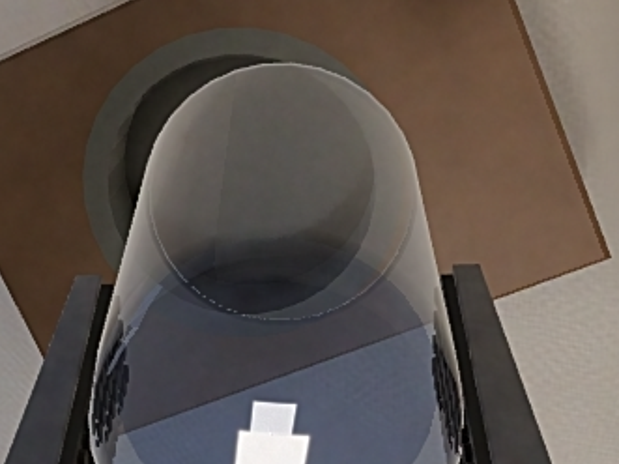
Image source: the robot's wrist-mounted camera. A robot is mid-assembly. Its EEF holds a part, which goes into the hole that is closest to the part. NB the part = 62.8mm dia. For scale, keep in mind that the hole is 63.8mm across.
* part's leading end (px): [279, 197]
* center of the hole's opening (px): [239, 189]
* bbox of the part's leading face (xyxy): [145, 62, 416, 322]
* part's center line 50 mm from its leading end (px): [278, 269]
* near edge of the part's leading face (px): [320, 67]
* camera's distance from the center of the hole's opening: 29.4 cm
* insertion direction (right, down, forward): [0.14, -0.33, 0.93]
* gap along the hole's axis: 7.5 mm
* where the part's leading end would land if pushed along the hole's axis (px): [281, 188]
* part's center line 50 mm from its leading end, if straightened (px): [262, 267]

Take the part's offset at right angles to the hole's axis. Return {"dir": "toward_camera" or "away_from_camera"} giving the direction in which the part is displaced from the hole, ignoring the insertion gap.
{"dir": "toward_camera"}

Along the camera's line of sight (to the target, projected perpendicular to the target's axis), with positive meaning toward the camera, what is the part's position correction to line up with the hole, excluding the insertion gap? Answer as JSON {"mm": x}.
{"mm": -3.1}

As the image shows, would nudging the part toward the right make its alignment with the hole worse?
Yes

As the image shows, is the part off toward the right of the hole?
Yes

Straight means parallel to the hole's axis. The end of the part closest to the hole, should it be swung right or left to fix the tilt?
It should be swung right.
